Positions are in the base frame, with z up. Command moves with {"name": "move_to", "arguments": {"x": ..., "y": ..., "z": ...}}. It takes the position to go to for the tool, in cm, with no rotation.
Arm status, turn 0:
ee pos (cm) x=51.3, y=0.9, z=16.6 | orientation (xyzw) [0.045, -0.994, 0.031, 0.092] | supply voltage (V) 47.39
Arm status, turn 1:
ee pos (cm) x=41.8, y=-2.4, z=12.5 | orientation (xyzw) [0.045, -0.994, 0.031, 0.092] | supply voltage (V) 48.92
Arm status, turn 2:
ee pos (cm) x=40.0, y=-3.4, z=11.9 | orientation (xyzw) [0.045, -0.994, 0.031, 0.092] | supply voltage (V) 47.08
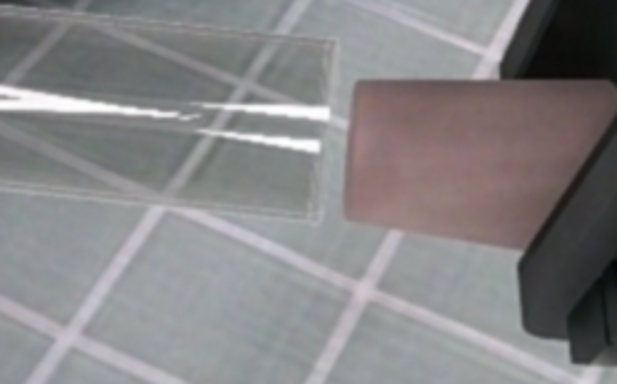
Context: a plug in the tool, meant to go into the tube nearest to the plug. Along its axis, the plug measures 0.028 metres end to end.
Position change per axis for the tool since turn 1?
x=-1.8, y=-1.0, z=-0.6

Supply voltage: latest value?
47.08 V
